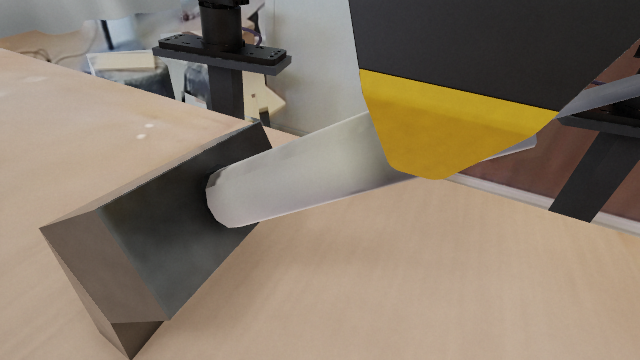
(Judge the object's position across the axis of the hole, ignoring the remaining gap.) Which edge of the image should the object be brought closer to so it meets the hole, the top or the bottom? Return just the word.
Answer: top

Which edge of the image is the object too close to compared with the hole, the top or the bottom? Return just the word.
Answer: bottom

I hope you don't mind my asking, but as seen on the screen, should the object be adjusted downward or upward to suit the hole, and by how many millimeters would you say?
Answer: Upward, 1.6 mm

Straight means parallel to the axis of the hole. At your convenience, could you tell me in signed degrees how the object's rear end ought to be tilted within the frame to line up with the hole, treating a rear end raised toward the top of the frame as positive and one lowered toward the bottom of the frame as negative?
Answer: -2°
